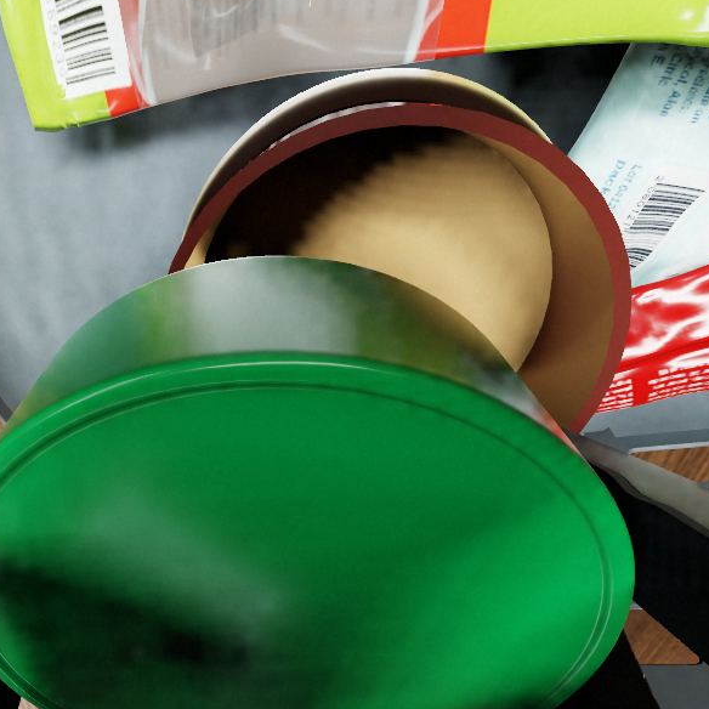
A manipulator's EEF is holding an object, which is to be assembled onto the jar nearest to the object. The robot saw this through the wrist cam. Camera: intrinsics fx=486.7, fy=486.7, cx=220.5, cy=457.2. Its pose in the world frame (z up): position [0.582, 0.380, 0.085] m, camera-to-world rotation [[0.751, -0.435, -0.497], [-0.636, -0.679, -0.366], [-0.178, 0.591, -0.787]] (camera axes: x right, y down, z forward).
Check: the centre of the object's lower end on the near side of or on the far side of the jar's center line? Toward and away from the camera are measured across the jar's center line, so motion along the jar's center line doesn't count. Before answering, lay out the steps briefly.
Leading end at (265,509), jar at (366,374)
Gap along the axis ≈ 12.8 mm
Pushed straight on, it lands at (274,453)
Its miss has a component of 81.7 px to the far side
Scale that way ≈ 5.87 px/mm
Offset = 81.7 / 5.87 = 13.9 mm
Answer: Far side
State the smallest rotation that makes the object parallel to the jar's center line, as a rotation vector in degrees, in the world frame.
[-4, -4, 0]
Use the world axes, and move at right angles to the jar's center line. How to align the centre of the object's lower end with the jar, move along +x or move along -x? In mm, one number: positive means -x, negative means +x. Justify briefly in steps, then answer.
Move right ≈ 12.6 mm, along [0.81, -0.58, 0.00]
Move to the far side ≈ -13.9 mm, along [-0.58, -0.81, 0.00]
x: 12.6 × 0.81 + -13.9 × -0.58 = 18.3 mm
Answer: -18.3
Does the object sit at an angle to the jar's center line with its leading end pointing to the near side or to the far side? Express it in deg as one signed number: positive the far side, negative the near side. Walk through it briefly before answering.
If it were straight, the object would be seen about 43° from end-on
It's seen about 43° from end-on
Its tail end leans 43 - 43 = 0°
Answer: 0
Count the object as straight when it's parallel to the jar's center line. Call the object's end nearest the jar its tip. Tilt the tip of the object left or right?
Right
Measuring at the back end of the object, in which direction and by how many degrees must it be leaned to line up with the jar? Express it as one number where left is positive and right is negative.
+6°
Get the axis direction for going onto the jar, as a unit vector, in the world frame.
[0.00, 0.00, -1.00]
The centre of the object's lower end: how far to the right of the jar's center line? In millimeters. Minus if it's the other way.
-12.6
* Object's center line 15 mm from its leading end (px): (265,601)
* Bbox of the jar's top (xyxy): [157, 103, 629, 531]
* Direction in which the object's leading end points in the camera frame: [0.07, -0.60, 0.79]
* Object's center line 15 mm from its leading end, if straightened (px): (251,599)
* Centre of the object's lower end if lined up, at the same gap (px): (373,425)
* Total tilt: 6°
